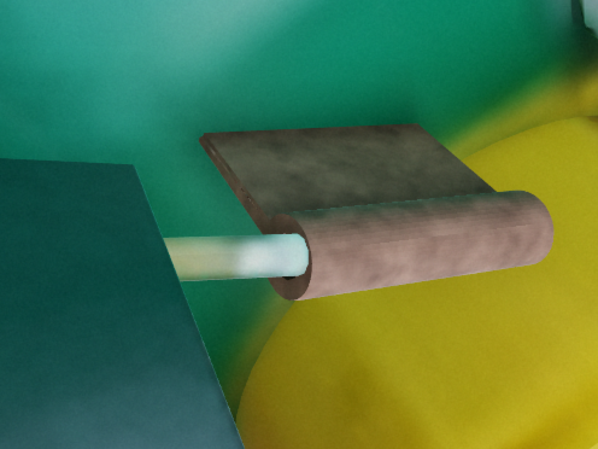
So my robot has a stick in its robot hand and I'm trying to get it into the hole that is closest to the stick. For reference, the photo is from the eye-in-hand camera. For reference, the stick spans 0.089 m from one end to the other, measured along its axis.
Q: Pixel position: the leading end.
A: [297, 254]
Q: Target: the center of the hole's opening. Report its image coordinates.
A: [285, 256]
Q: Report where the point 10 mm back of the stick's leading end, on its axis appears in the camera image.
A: [227, 257]
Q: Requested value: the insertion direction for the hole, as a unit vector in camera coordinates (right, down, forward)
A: [0.90, -0.03, 0.44]
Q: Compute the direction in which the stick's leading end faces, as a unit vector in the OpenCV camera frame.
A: [0.94, 0.03, 0.34]
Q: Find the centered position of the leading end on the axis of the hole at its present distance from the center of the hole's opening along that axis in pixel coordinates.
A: [276, 258]
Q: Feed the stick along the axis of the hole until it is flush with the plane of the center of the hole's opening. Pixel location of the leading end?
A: [307, 253]
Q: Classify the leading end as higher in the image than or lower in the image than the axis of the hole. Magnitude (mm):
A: 0.1 mm higher
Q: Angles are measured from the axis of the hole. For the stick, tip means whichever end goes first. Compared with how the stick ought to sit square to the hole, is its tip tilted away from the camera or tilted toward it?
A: Toward it
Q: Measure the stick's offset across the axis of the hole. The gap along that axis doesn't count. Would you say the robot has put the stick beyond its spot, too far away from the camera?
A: No
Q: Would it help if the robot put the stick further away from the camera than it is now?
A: Yes
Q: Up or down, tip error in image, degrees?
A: Down 4°
